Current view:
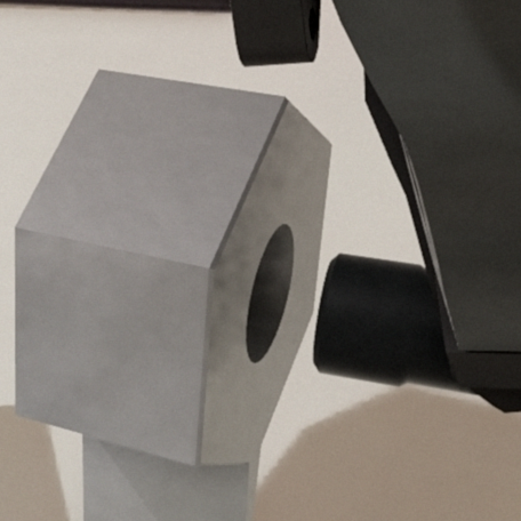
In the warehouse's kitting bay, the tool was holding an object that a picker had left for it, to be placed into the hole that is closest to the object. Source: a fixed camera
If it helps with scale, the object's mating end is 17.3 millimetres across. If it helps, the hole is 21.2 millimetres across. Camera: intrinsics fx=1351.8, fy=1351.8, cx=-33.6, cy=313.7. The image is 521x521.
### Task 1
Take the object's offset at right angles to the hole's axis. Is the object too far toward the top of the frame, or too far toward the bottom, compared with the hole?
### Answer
Too far toward the bottom

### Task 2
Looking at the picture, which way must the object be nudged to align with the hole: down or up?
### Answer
Up

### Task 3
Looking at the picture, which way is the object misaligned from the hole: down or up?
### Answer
Down

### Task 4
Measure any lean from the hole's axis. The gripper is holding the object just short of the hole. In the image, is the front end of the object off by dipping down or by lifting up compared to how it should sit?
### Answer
down

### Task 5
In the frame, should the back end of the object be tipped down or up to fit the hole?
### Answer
down

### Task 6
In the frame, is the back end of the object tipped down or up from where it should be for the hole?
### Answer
up

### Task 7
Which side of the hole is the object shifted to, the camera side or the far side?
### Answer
The camera side, 5.0 mm.

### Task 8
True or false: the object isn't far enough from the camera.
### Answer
True

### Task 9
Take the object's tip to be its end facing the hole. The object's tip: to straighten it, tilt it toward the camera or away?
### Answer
Away, by 7°.

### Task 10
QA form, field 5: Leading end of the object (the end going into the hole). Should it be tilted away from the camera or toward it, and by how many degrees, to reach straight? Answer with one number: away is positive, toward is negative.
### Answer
7°
